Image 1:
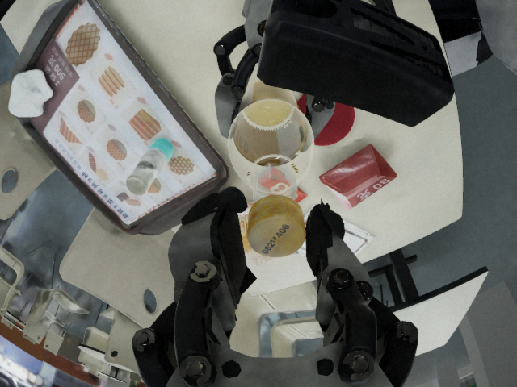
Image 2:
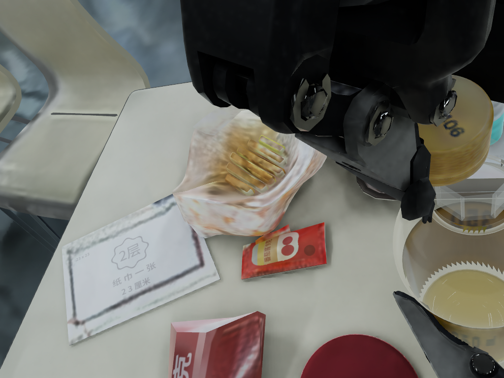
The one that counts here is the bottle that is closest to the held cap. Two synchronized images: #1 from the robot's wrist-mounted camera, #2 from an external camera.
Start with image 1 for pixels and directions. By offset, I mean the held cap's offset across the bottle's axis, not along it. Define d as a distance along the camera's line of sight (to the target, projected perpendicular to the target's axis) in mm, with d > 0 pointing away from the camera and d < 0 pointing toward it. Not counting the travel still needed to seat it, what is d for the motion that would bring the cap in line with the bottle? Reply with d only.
-11.7
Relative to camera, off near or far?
Far
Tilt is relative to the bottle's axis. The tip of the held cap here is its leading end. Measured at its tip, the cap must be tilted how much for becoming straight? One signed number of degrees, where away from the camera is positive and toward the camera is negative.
-3°
